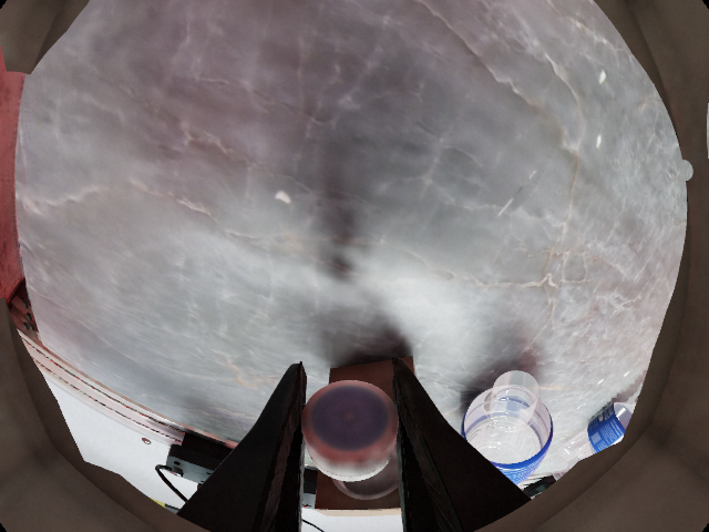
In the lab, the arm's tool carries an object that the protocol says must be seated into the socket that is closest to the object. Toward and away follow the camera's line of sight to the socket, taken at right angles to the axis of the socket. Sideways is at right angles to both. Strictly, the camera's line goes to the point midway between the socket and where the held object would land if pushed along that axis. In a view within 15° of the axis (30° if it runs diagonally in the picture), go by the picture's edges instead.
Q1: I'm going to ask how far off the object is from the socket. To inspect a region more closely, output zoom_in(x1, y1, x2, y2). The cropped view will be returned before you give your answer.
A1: zoom_in(270, 330, 460, 520)
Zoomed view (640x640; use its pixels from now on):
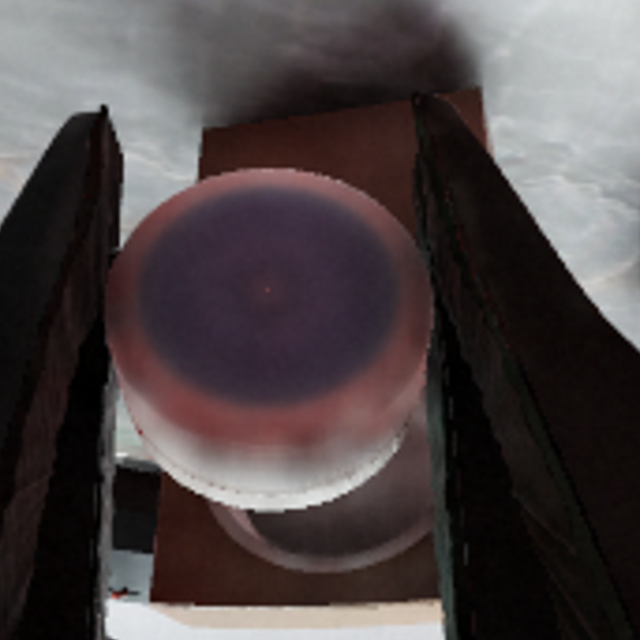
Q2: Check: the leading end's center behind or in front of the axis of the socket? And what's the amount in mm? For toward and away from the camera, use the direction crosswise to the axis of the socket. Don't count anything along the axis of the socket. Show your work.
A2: Leading end at (271, 377), socket at (332, 442)
Gap along the axis ≈ 27.4 mm
Pushed straight in, it lands at (334, 456)
Its miss has a component of 13.0 px toward the viewer
Scale that way ≈ 7.1 px/mm
Offset = 13.0 / 7.1 = 1.8 mm
So: 1.8 mm in front
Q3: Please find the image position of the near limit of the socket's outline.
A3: (405, 531)
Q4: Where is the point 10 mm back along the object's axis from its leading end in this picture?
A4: (269, 335)
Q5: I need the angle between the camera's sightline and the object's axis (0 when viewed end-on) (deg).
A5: 24
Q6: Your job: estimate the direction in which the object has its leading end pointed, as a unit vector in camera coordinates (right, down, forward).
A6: [0.01, 0.84, 0.54]
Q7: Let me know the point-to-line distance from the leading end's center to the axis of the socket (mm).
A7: 2.0
